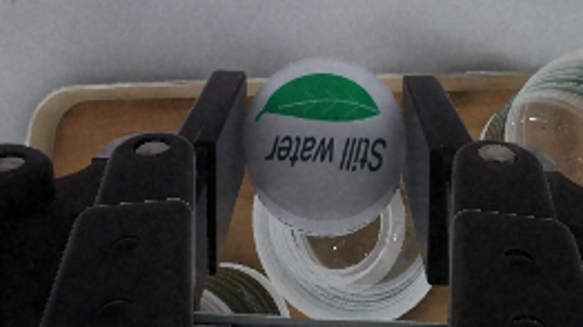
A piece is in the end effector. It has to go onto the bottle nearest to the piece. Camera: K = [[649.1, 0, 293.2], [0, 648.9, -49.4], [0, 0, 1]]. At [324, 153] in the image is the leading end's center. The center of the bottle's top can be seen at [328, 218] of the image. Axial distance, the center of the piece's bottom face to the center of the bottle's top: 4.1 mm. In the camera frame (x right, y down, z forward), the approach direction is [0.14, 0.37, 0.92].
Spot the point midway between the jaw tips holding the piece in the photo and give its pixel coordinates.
[324, 122]

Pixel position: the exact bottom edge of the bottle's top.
[330, 287]

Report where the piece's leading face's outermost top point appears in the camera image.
[323, 79]

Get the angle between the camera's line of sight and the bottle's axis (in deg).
5.3 degrees

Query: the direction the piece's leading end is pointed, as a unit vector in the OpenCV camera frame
[0.05, 0.52, 0.85]

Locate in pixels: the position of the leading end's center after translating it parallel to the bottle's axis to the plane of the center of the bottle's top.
[326, 154]

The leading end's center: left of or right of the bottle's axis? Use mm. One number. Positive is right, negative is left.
0

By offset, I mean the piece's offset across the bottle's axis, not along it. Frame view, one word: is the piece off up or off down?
up

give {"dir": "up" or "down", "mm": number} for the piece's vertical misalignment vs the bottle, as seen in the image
{"dir": "up", "mm": 13}

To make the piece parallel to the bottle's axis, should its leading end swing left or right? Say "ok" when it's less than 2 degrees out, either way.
right

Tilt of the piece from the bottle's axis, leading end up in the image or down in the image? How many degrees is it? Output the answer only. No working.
down, 9.4 degrees
